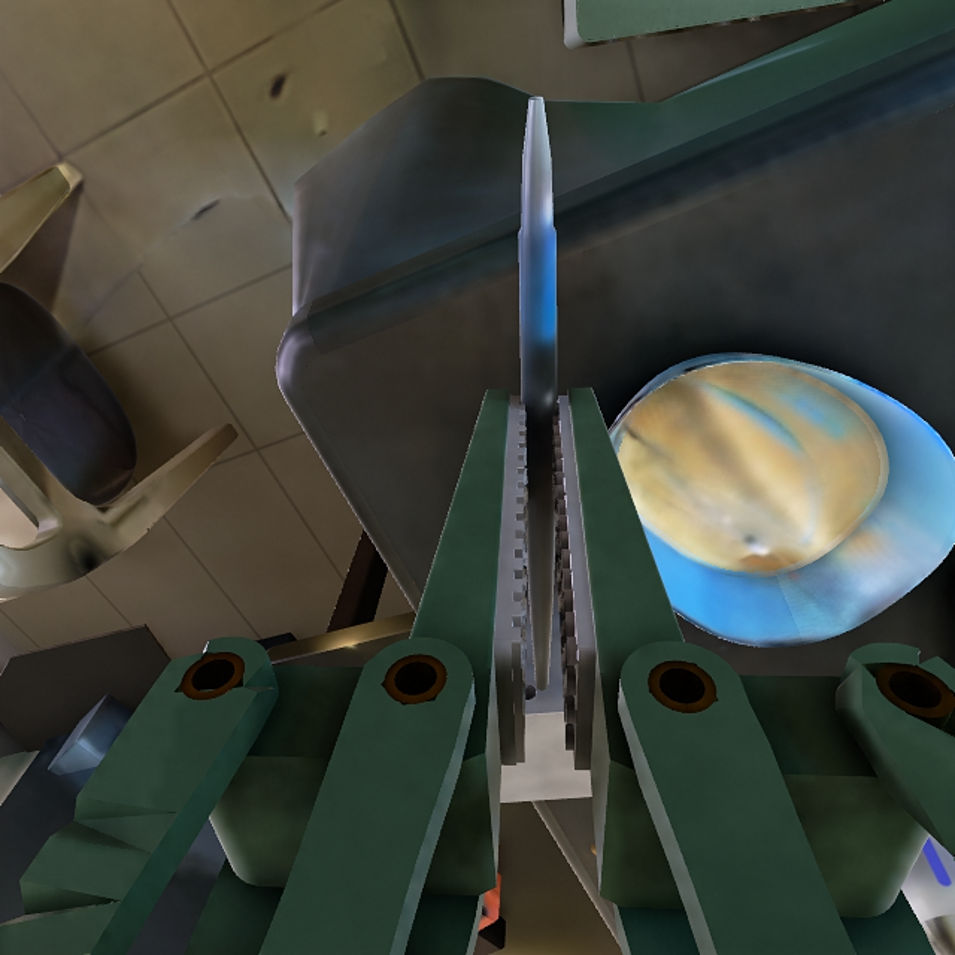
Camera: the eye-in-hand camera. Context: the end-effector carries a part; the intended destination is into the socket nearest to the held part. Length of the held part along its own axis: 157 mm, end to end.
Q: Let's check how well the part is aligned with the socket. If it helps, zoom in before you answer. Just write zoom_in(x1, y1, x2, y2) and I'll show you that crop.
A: zoom_in(470, 570, 620, 720)
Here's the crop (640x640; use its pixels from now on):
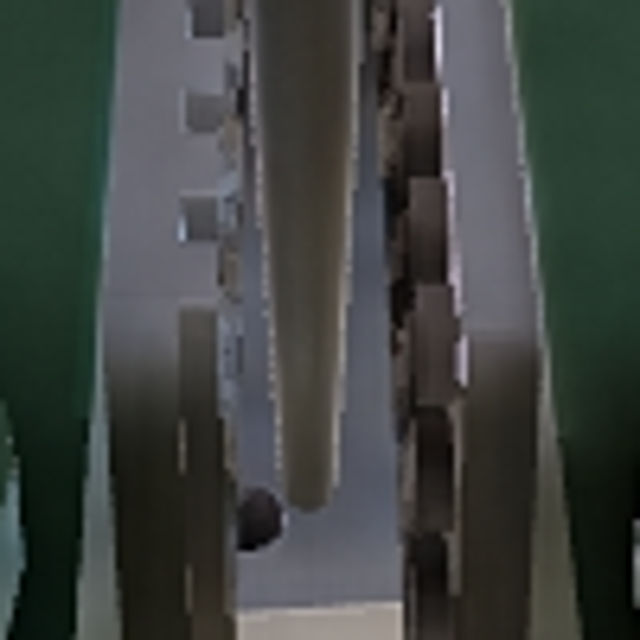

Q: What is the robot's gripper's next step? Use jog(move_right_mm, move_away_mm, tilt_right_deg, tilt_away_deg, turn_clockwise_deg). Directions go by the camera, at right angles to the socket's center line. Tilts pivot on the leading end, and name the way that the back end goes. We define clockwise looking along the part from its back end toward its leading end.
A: jog(-4.5, 2.2, 1, 10, 0)
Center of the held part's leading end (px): [308, 492]
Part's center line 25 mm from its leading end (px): [306, 291]
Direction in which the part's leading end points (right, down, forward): [0.07, 0.74, 0.67]
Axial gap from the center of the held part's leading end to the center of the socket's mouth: 6 mm
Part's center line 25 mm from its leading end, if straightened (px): [313, 236]
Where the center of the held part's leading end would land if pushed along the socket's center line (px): [306, 545]
